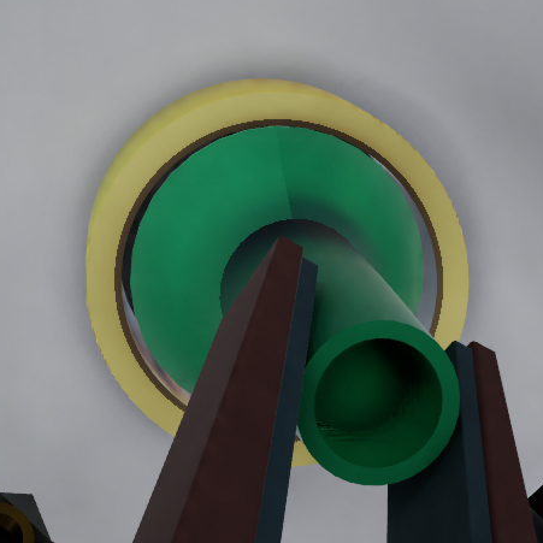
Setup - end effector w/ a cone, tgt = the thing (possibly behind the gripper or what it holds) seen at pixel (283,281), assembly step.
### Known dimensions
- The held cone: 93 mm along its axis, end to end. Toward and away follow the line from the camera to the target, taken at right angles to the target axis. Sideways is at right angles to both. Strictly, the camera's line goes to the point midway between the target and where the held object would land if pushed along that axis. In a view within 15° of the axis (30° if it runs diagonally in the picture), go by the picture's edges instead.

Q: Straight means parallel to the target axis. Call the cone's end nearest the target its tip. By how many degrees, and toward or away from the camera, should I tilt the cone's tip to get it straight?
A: 2 degrees, toward the camera.
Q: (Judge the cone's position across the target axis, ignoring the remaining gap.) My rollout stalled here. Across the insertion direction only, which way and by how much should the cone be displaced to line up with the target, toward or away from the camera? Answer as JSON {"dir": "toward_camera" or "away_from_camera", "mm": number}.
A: {"dir": "away_from_camera", "mm": 4.6}
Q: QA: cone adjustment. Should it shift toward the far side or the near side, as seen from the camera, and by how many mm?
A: Far side, 4.6 mm
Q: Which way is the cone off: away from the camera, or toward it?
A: toward
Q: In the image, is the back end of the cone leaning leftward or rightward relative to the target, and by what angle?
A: Rightward, 2°
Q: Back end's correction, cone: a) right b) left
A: b
